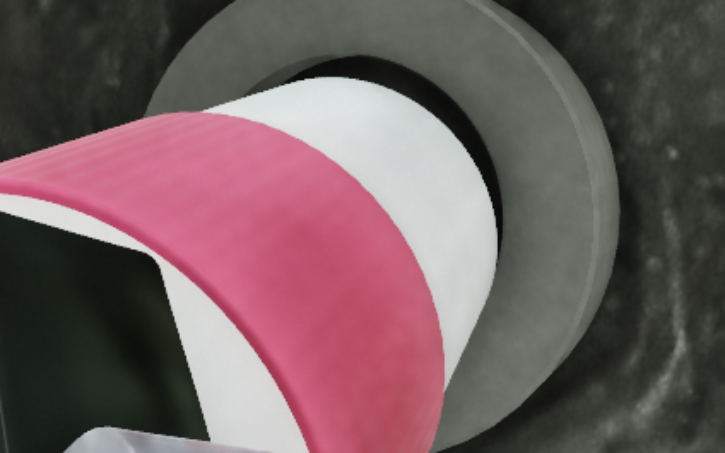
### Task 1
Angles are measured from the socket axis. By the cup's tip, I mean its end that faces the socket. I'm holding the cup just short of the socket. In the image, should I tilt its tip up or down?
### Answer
Down
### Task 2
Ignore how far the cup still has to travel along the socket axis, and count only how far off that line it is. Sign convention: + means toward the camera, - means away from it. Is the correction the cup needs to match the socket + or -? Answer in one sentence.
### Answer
The correction is -.
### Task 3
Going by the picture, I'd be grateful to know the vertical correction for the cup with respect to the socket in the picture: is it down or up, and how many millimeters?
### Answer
Up, 3 mm
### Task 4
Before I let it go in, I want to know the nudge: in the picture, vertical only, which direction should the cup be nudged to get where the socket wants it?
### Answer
Up
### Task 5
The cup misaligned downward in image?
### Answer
Yes
